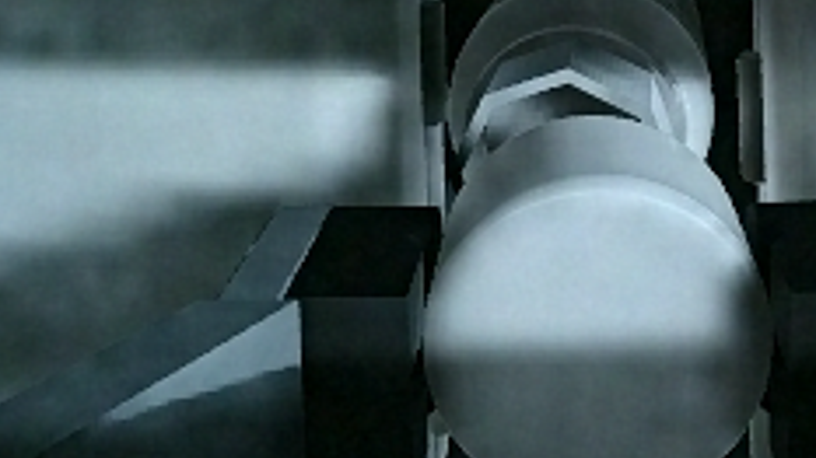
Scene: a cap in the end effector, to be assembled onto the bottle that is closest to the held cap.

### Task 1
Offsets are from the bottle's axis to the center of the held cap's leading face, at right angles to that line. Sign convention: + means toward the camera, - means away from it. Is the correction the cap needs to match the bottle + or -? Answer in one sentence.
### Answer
The correction is +.
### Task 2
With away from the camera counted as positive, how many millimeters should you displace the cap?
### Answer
-5 mm
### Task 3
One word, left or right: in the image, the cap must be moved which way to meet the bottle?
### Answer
left
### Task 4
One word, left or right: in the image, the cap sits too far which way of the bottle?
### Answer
right
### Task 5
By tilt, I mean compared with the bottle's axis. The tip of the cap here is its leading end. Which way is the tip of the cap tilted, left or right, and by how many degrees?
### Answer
Left, 6 degrees
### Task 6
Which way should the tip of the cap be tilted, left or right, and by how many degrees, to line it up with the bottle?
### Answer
Right, 6 degrees
